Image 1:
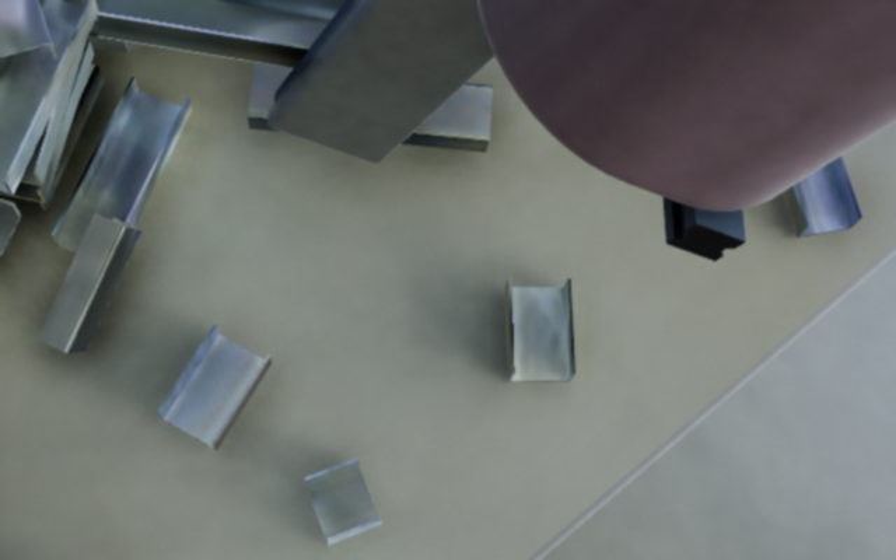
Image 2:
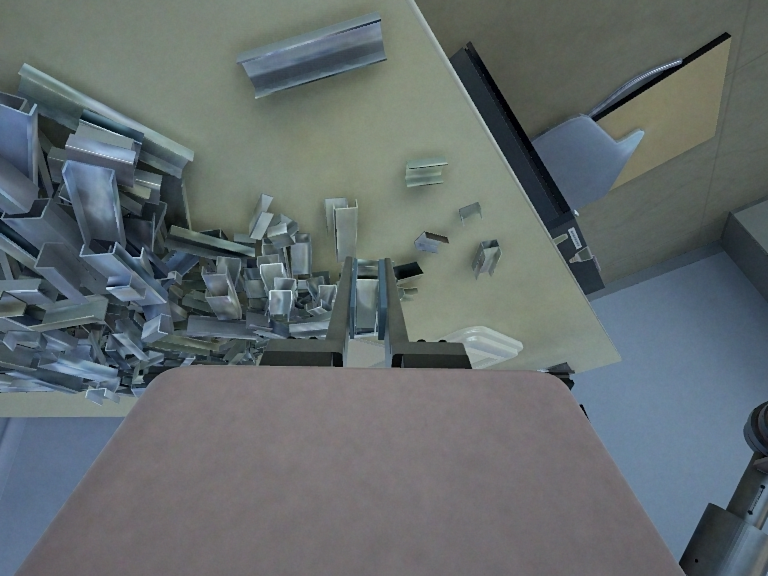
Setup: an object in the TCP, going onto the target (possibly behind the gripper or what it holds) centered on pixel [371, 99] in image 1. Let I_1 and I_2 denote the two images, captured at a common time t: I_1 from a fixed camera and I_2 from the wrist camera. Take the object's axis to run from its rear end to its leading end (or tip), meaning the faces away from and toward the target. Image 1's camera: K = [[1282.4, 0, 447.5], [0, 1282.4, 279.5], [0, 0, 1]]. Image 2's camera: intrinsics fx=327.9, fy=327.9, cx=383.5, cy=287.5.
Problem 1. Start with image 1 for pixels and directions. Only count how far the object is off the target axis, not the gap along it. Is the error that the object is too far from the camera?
No
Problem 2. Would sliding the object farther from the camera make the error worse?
No
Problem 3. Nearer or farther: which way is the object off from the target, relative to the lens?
Nearer
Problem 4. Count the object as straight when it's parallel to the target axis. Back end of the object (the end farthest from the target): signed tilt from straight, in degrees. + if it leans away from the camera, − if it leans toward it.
9°
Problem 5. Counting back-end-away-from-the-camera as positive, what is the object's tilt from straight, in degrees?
9 degrees
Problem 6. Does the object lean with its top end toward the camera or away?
away
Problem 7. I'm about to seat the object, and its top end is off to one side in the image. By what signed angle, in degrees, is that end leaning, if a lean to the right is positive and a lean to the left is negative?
8°
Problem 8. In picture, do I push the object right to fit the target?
Yes
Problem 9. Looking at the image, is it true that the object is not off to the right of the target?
Yes
